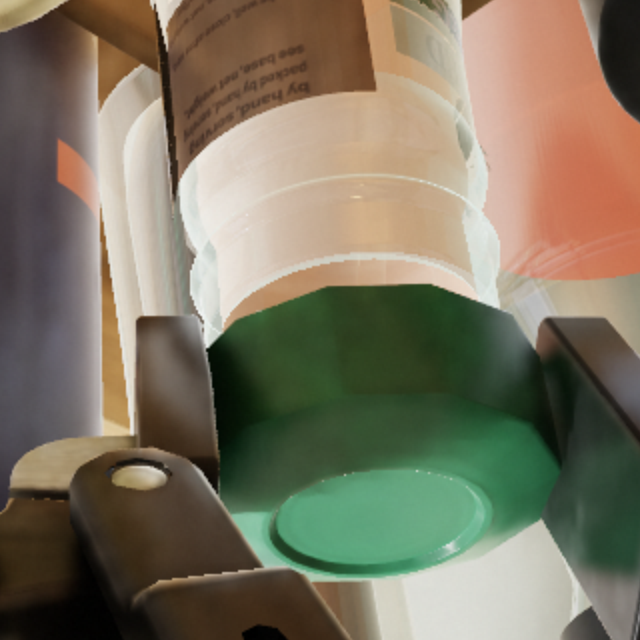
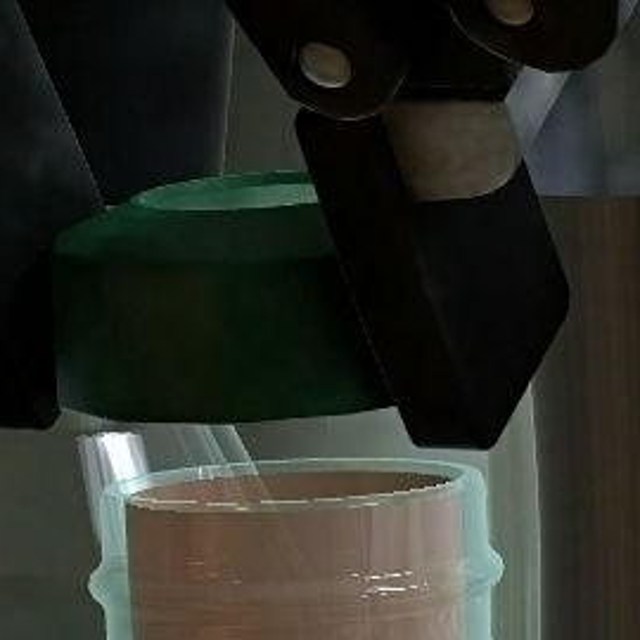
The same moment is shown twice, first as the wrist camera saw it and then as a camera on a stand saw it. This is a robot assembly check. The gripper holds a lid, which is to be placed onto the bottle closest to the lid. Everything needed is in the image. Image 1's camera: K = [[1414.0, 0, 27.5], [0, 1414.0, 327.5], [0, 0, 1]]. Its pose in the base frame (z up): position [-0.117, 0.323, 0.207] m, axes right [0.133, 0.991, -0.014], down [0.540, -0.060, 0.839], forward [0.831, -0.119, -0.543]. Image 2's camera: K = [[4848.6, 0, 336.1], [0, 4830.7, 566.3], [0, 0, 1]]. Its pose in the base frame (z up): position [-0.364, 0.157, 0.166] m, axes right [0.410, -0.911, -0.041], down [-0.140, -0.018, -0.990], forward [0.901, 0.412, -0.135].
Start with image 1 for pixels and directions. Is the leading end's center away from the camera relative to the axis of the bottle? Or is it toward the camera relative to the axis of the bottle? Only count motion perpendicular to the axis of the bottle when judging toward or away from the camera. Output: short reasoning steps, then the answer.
Image 1: leading end at (356, 392), bottle at (350, 335)
Image 2: leading end at (282, 381), bottle at (292, 479)
Let g be the gap along the axis, d the offset away from image 1's camera, and s the offset to the right in image 1
s ≈ -0.1 mm
In image 1 it looks 6.7 mm out along the axis: 0.85 g + 0.53 d = 6.7
In image 2 it looks 8.8 mm out along the axis: 0.99 g + 0.11 d + 0.04 s = 8.8
Solving: g = 9.1 mm, d = -2.0 mm
Final answer: Toward
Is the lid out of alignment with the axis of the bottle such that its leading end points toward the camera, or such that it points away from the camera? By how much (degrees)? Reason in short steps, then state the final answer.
If it were straight, the lid would be seen about 60° from end-on
It's seen about 56° from end-on
Its tail end leans 60 - 56 = 4° toward the camera, so its leading end points away from the camera
Final answer: Away, 4°
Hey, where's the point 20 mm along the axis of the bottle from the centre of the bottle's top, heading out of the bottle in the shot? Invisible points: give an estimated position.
(369, 484)
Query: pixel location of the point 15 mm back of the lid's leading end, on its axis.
(372, 505)
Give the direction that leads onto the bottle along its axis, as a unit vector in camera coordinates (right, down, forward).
[0.01, -0.84, 0.54]
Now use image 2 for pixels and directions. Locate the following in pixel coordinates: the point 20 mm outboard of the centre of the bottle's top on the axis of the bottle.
(282, 259)
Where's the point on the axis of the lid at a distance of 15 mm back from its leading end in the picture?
(269, 217)
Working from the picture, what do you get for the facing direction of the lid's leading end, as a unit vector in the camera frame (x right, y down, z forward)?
[0.08, 0.98, 0.21]
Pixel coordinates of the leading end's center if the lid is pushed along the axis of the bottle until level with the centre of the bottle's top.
(286, 482)
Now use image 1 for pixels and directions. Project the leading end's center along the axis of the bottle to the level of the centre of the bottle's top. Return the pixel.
(348, 326)
